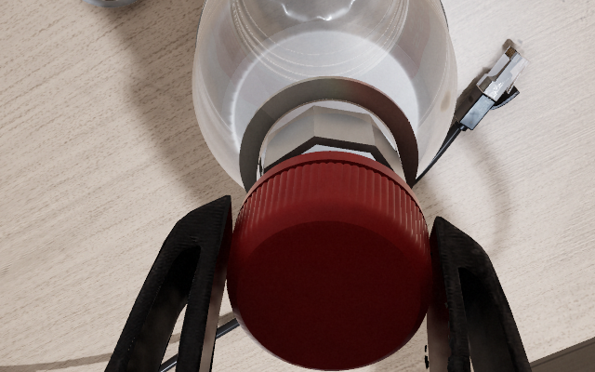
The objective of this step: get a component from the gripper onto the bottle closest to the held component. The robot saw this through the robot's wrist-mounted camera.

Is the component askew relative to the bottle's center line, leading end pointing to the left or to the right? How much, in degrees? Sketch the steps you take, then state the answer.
Leading end at [330, 235]
10 mm back along its center line: [329, 271]
If it were straight, that would be at [332, 271]
The difference has a component of 3.6 px to the left
At about 6.66 px/mm, that's 3.6 / 6.66 = 0.5 mm
Its tail end leans asin(0.5 / 10) = 3° that way, so its leading end points to the right
=> right, 3°
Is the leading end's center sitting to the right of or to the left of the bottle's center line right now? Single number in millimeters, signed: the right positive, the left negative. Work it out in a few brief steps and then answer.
Leading end at [330, 235], bottle at [331, 205]
Gap along the axis ≈ 4.1 mm
Pushed straight on, it lands at [330, 222]
Its miss has a component of 1.9 px to the left
Scale that way ≈ 6.0 px/mm
Offset = 1.9 / 6.0 = 0.3 mm
=> -0.3
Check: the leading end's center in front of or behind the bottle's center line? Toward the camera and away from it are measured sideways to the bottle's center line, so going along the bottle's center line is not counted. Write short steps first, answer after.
Leading end at [330, 235], bottle at [331, 205]
Gap along the axis ≈ 4.1 mm
Pushed straight on, it lands at [330, 222]
Its miss has a component of 17.1 px away from the viewer
Scale that way ≈ 5.2 px/mm
Offset = 17.1 / 5.2 = 3.3 mm
=> behind
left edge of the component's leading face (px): [237, 238]
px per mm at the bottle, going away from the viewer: 5.3
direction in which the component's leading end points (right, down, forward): [0.07, -0.47, 0.88]
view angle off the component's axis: 32°
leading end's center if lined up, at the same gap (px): [331, 218]
